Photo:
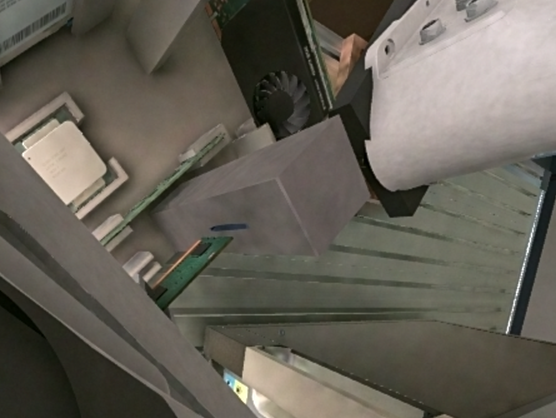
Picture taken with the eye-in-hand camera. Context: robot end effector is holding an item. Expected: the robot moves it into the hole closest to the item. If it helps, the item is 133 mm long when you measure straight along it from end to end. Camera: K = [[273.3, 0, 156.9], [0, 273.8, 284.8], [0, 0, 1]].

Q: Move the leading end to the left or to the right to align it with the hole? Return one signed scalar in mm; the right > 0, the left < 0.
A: 0.0

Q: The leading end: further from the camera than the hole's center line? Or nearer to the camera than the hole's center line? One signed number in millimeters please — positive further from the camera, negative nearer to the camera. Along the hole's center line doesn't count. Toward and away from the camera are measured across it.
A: 7.7

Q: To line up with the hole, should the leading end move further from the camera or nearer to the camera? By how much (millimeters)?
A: 7.7 mm nearer

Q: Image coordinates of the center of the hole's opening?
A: [226, 227]

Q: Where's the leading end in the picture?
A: [216, 237]

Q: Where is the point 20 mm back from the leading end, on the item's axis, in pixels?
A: [193, 261]

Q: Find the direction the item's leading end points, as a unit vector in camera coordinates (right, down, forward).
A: [0.69, -0.70, 0.18]

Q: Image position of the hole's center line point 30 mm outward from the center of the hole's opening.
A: [190, 263]

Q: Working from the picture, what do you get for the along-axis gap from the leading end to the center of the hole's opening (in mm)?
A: 4.8

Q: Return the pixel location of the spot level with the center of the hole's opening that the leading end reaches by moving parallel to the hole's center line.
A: [221, 232]
